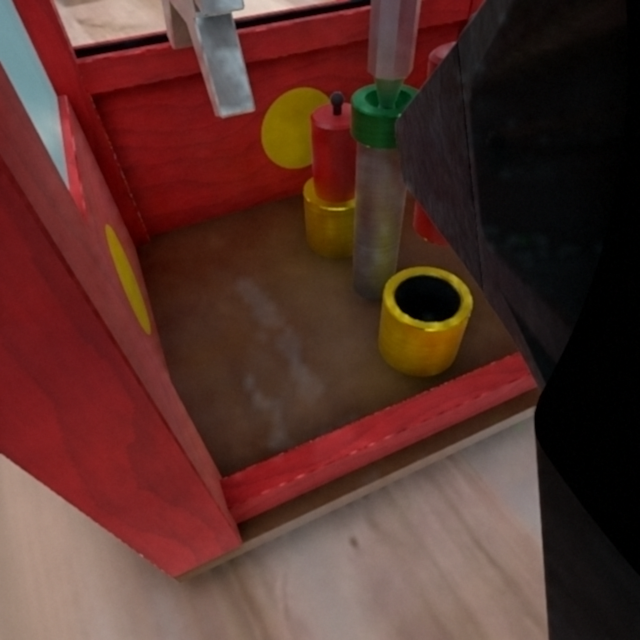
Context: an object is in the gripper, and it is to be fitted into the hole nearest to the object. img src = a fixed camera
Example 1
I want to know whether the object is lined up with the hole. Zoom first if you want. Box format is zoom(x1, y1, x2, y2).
zoom(340, 180, 520, 360)
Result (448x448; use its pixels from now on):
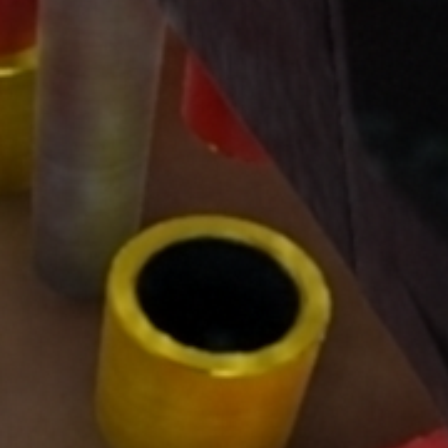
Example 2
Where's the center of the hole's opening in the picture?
(218, 289)
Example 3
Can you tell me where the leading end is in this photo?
(268, 120)
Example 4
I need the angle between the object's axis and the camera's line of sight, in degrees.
58
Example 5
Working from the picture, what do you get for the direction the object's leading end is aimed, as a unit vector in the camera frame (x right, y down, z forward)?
[0.06, 0.72, 0.70]
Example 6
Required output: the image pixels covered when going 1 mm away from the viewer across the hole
7.8
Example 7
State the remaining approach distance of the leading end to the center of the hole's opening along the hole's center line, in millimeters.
16.8 mm
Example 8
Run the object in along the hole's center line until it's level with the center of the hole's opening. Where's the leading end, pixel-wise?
(235, 263)
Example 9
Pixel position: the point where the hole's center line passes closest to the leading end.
(249, 146)
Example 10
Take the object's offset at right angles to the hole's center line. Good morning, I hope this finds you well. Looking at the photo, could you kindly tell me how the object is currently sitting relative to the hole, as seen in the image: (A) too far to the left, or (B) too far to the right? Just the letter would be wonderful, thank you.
B
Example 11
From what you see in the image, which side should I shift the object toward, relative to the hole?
The left
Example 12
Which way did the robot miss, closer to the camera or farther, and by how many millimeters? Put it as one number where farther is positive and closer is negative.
+3.7 mm
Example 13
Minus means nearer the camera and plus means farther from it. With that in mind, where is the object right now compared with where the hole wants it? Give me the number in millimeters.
+3.7 mm
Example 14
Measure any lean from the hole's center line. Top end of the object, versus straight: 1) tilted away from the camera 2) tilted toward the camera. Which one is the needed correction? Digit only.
2
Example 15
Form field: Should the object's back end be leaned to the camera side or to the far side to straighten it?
The back end should be leaned 5° to the camera side.
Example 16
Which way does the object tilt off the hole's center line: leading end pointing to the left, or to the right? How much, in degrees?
3° right
